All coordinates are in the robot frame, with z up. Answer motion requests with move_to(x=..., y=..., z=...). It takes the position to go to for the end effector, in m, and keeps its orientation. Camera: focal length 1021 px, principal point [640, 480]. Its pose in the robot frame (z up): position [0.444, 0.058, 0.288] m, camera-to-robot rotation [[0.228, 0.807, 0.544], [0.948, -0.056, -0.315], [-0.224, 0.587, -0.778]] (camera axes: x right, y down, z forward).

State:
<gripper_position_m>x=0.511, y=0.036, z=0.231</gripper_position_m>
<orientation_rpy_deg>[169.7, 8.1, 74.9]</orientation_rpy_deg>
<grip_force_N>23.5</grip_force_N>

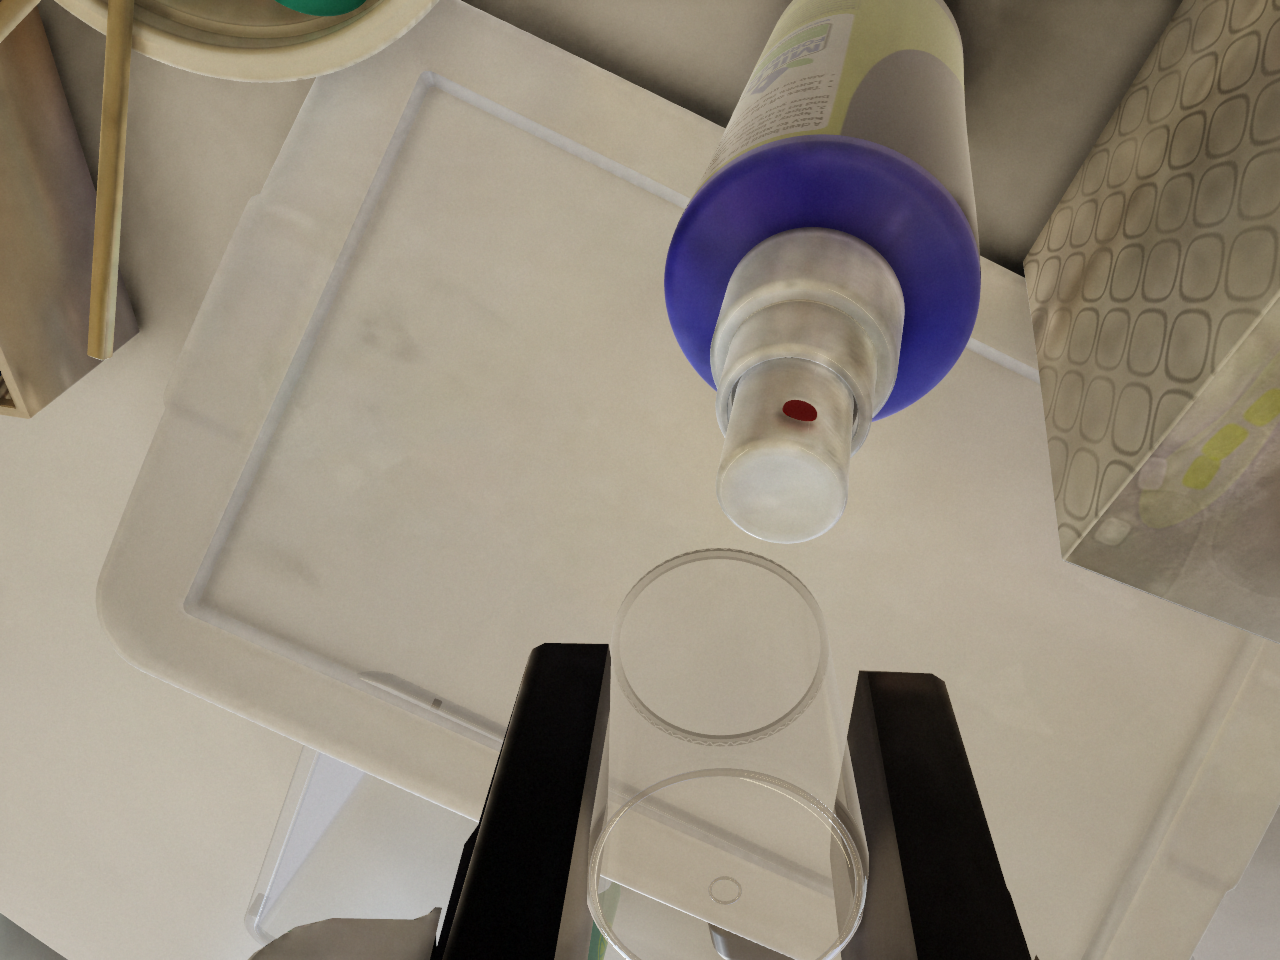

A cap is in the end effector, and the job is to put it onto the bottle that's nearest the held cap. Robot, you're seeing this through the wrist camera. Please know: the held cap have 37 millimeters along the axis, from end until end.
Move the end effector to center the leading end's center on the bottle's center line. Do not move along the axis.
move_to(x=0.509, y=0.040, z=0.231)
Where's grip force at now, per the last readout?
23.5 N
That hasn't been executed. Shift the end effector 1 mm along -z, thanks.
move_to(x=0.511, y=0.036, z=0.230)
